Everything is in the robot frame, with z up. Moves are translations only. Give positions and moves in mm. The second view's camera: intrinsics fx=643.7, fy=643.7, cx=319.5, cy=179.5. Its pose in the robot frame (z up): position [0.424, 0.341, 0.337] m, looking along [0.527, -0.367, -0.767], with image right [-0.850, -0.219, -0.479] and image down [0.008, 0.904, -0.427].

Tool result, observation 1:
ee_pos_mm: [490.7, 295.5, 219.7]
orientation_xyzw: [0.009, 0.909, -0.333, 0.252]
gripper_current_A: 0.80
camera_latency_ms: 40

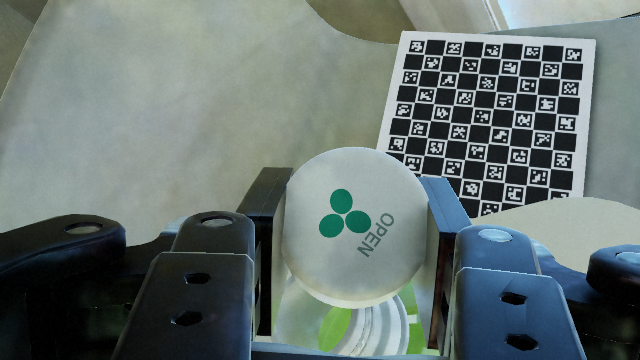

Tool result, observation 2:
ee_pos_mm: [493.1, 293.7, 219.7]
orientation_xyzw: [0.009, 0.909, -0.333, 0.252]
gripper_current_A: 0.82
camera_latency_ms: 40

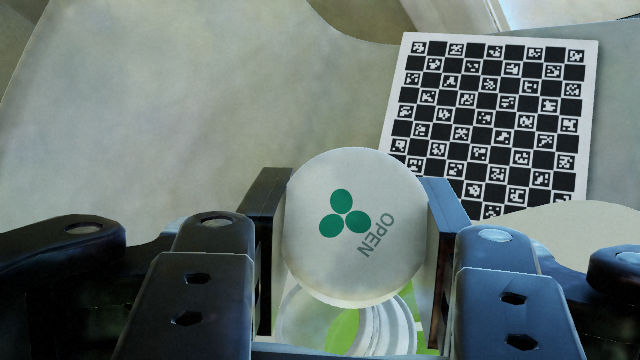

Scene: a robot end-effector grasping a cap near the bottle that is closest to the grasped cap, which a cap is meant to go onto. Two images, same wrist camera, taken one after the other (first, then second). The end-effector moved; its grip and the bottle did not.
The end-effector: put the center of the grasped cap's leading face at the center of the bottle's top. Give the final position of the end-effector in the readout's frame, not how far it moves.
[506.9, 309.2, 203.1]
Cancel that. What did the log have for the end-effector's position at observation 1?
[490.7, 295.5, 219.7]
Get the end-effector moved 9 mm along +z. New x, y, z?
[493.1, 293.7, 228.7]
